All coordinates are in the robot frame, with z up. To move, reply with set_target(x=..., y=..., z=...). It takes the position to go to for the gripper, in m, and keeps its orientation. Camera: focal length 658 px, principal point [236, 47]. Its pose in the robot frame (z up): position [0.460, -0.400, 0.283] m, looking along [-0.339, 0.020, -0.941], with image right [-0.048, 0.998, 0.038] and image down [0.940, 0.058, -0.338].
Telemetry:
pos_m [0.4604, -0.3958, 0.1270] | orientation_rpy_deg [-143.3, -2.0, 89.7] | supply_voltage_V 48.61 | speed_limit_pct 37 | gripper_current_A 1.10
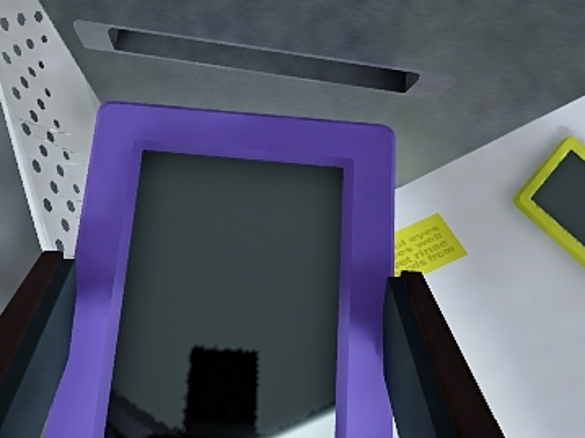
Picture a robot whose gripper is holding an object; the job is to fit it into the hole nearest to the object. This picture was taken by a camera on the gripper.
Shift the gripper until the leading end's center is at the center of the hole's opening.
set_target(x=0.4490, y=-0.3931, z=0.1356)
